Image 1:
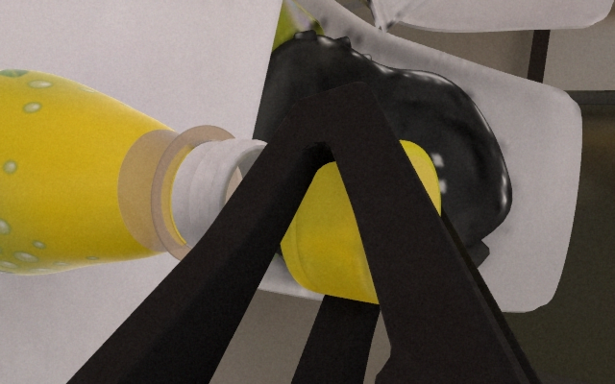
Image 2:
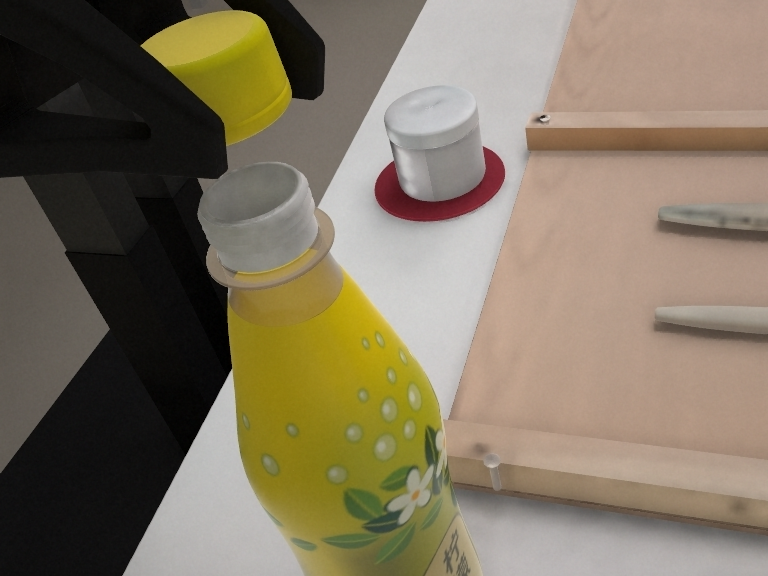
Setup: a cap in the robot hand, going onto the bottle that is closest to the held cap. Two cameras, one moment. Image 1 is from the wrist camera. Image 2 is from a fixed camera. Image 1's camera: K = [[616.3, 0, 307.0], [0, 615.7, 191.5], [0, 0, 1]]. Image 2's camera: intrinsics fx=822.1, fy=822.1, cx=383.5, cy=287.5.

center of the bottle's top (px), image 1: [259, 202]
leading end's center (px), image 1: [327, 212]
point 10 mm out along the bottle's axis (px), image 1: [296, 206]
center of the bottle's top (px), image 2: [250, 192]
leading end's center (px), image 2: [225, 114]
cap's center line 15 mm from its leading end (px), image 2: [200, 51]
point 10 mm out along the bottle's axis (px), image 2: [236, 156]
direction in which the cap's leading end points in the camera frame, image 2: [0.22, 0.75, 0.63]
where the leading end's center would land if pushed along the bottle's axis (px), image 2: [252, 185]
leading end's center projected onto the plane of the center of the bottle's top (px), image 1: [251, 202]
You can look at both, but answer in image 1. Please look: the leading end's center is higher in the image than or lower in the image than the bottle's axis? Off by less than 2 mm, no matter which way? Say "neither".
neither
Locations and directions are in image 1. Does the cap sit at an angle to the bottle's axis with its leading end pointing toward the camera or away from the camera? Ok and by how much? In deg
away, 1°
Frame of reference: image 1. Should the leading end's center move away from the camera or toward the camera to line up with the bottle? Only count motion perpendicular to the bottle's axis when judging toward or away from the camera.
away
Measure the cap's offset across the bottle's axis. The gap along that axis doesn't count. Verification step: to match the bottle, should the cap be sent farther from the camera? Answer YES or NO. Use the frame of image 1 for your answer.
YES
